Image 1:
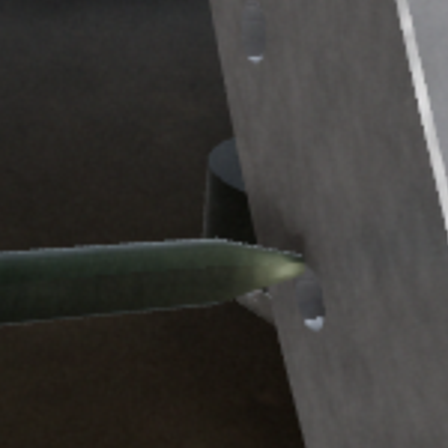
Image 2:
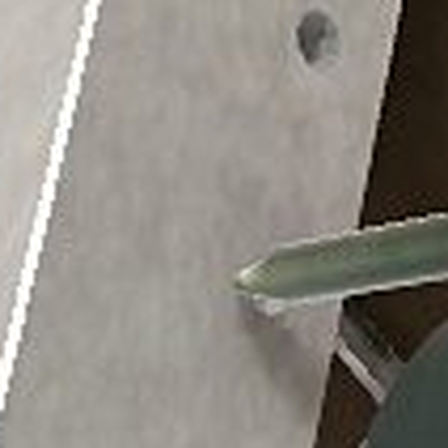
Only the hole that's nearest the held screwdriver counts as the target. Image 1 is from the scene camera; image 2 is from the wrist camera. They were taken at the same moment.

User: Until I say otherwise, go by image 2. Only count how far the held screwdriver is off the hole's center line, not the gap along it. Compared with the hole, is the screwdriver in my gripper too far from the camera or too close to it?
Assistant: It's too close to the camera.
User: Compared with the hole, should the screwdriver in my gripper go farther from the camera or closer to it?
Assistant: It should go farther from the camera.
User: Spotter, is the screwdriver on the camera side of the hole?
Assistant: Yes
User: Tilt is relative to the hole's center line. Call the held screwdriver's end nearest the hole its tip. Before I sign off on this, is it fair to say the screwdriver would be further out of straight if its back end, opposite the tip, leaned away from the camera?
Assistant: No
